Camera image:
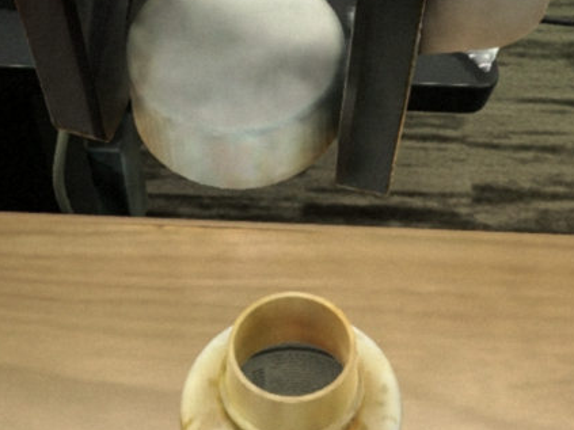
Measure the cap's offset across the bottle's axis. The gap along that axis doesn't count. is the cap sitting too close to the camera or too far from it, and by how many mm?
too far from the camera, 4 mm
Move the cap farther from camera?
No
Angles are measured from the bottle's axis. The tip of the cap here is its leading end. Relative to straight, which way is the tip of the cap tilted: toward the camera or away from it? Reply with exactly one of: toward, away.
away
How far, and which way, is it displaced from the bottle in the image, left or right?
7 mm left
